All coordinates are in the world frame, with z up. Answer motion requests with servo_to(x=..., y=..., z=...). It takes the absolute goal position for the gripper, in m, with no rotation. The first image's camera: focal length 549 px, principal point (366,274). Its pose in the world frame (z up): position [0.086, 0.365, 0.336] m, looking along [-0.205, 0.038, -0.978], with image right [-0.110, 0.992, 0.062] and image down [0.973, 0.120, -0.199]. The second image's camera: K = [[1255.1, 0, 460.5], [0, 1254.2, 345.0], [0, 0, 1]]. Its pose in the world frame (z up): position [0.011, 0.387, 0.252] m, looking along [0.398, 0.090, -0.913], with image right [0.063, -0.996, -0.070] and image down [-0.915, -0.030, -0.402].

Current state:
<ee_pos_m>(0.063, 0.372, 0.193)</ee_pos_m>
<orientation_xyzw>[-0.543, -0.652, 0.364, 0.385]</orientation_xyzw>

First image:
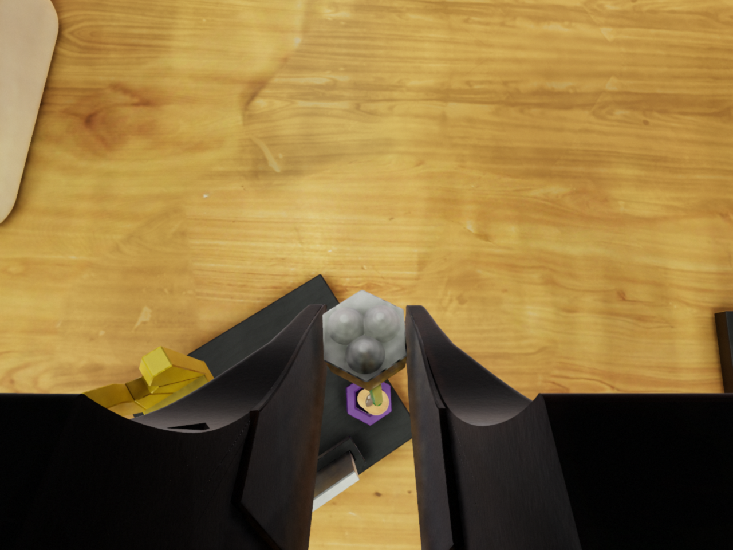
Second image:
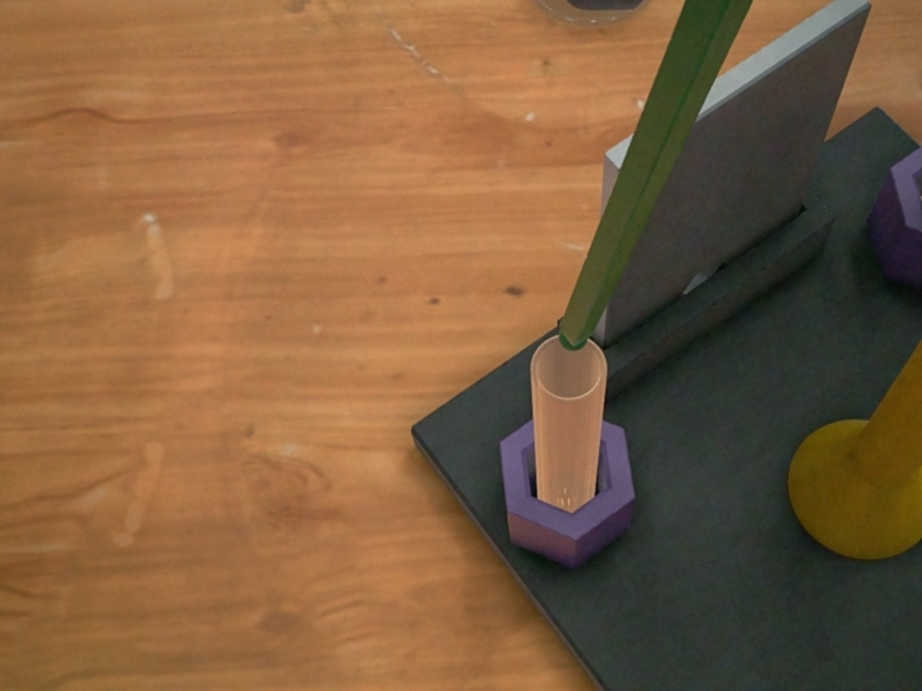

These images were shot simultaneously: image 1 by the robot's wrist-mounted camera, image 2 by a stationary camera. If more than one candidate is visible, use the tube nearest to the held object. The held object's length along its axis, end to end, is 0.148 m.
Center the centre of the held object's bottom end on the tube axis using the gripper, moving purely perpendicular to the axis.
servo_to(x=0.063, y=0.372, z=0.193)
